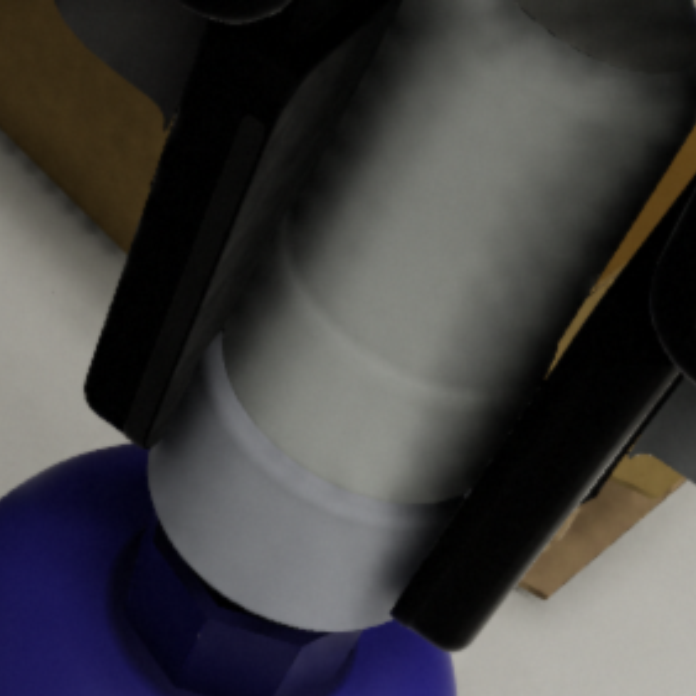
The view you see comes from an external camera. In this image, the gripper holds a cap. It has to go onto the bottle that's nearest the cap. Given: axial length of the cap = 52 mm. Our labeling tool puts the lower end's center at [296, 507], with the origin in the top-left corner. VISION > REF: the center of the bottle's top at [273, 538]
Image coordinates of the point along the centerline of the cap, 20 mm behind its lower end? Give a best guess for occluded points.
[392, 339]

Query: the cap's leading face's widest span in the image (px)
313

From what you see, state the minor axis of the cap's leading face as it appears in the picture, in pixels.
220

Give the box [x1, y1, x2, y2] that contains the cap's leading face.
[145, 387, 437, 635]

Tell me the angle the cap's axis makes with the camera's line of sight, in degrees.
45

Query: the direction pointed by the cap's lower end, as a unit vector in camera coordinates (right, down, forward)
[-0.43, 0.53, 0.73]

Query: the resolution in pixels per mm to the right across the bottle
12.6

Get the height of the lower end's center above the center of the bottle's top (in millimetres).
1.2

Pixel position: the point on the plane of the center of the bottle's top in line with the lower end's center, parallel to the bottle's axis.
[291, 515]

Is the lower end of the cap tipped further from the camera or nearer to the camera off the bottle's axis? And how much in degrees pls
5° nearer

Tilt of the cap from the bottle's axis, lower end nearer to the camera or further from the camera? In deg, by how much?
5° nearer

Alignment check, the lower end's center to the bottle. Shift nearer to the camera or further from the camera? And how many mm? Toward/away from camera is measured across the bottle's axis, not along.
2.9 mm nearer

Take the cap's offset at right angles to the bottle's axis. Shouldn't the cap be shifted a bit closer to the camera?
Yes

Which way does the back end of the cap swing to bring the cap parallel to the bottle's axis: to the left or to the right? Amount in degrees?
2° left

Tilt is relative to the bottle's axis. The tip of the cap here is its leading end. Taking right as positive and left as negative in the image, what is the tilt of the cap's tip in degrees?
-2°

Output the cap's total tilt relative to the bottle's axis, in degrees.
6
